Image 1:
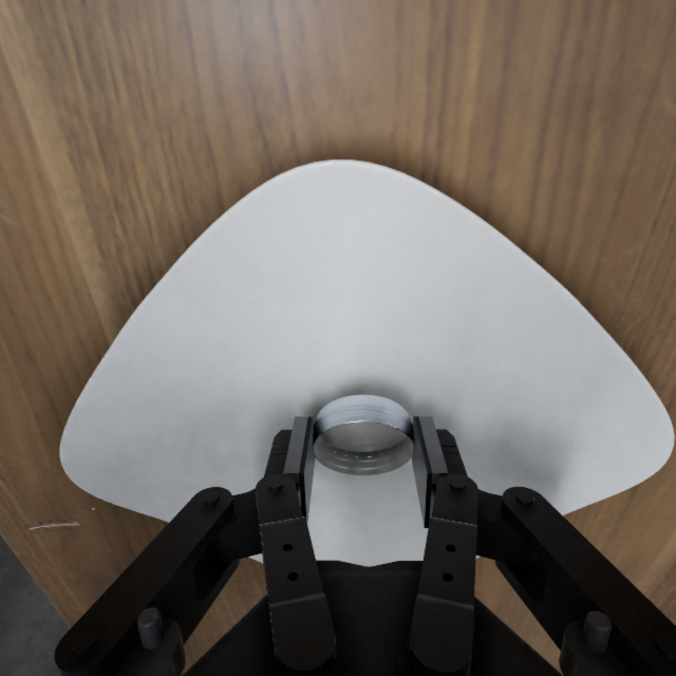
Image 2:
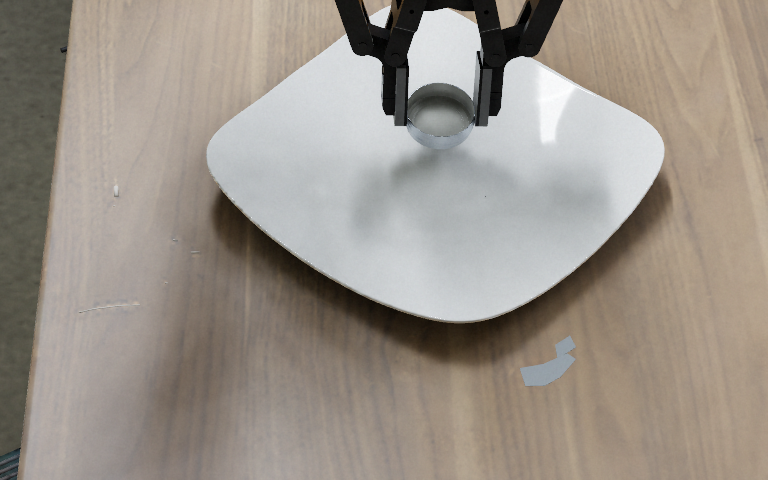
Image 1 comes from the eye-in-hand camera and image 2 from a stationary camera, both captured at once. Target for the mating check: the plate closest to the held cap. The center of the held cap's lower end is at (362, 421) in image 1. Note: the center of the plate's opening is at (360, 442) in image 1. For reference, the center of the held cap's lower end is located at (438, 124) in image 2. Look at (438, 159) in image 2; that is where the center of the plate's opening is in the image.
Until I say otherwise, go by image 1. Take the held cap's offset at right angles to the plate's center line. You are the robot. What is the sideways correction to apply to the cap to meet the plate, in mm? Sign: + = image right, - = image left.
-1.2 mm
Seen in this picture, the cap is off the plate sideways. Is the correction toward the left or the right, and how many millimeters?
Toward the left, 1.2 mm
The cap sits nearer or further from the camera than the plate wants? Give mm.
Nearer, 20.9 mm.
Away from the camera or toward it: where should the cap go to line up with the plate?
Away from it
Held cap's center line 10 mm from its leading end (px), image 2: (440, 112)
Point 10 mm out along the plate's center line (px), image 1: (360, 461)
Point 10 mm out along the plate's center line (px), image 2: (439, 146)
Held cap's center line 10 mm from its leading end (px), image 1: (363, 443)
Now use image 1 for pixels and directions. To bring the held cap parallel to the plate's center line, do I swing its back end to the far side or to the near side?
Near side
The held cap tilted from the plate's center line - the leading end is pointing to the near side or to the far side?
Near side
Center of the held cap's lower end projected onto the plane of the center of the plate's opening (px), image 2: (438, 133)
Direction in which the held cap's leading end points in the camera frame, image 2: [-0.05, 0.57, 0.82]
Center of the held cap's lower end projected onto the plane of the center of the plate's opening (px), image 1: (362, 408)
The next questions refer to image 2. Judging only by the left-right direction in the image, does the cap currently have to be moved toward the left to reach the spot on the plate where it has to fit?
No
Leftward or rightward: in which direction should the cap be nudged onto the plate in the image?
Rightward
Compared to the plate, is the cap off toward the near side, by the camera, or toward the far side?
Toward the far side, 20.9 mm.
